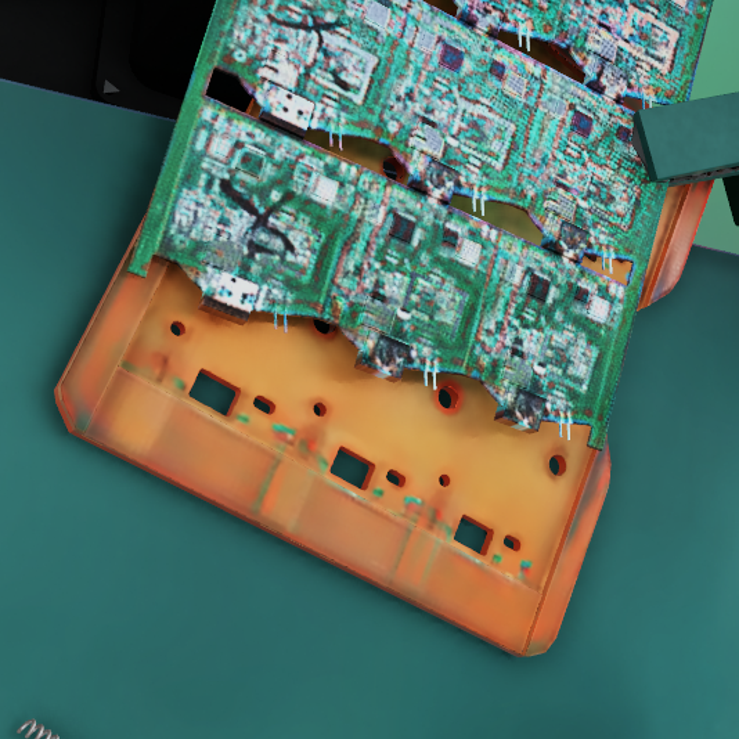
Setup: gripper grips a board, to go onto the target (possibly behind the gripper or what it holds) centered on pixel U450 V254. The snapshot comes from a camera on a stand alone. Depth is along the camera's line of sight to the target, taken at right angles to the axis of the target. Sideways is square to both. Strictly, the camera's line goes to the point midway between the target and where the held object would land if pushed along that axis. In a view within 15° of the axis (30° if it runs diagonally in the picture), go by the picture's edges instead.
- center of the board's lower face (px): (465, 147)
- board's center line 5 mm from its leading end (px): (471, 142)
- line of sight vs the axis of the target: 34 degrees
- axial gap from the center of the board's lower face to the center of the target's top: 19 mm
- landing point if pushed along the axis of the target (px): (437, 165)
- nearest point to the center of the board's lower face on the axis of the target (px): (478, 240)

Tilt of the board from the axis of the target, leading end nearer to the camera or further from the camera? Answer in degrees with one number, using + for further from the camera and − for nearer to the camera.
8

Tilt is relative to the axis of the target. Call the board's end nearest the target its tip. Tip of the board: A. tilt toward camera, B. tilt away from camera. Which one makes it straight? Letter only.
A

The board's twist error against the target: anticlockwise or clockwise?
The twist error is anticlockwise.

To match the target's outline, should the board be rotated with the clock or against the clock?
with

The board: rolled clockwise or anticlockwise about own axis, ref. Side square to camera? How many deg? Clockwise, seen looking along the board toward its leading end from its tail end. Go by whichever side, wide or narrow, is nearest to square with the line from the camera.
29 degrees anticlockwise

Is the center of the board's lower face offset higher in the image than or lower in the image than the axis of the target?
higher

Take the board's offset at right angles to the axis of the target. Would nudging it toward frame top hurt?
Yes

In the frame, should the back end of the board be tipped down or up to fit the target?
down

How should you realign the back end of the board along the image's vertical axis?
Tilt it down
